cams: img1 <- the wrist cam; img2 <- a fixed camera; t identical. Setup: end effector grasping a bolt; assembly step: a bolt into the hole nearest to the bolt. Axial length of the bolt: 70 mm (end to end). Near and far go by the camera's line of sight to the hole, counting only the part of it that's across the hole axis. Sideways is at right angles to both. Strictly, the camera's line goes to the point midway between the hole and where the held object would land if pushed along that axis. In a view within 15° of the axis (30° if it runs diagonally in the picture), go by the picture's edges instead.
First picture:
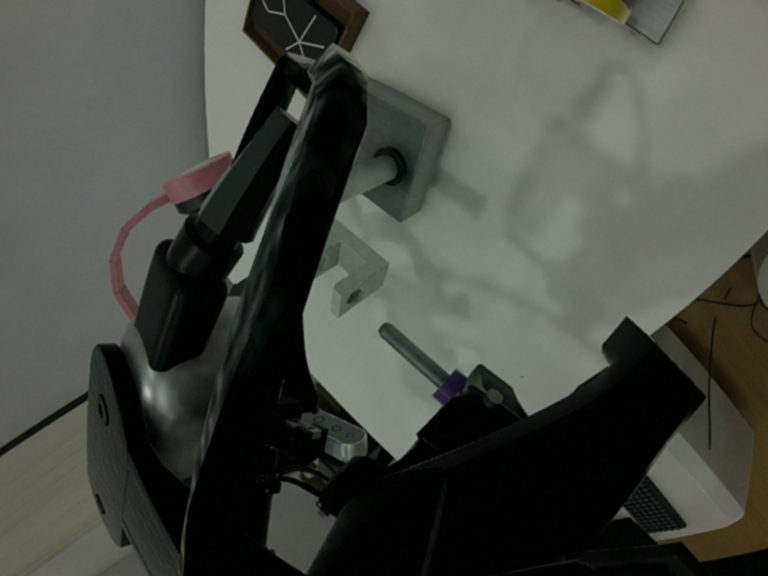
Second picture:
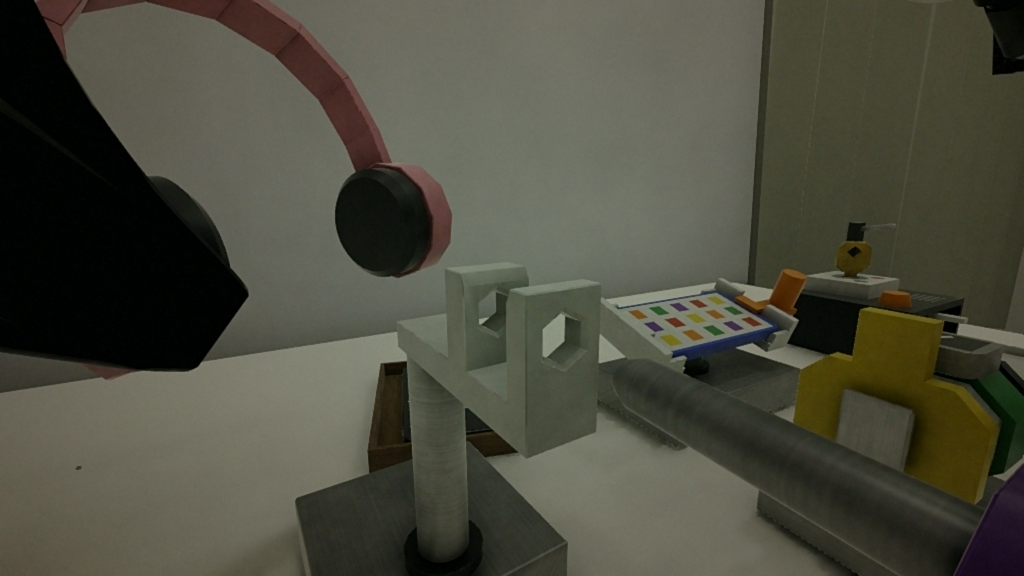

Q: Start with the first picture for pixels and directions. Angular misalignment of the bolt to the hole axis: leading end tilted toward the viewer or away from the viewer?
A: toward
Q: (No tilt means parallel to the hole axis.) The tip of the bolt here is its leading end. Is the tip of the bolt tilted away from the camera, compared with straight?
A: No
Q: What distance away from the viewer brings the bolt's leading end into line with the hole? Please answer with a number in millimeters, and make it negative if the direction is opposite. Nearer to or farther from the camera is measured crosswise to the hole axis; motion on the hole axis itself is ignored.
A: -2.8
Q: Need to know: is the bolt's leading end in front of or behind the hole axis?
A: behind
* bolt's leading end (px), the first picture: [381, 326]
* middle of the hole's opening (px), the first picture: [355, 296]
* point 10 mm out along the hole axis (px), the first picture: [370, 310]
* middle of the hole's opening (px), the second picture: [565, 340]
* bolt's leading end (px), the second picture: [625, 376]
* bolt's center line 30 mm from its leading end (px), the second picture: [859, 500]
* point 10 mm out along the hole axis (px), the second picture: [602, 356]
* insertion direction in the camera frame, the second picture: [-0.53, -0.17, 0.83]
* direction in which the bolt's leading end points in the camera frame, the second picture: [-0.50, -0.21, 0.84]
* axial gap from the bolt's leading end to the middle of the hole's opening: 18.4 mm
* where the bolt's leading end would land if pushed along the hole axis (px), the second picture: [551, 343]
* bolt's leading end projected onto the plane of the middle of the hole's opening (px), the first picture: [354, 301]
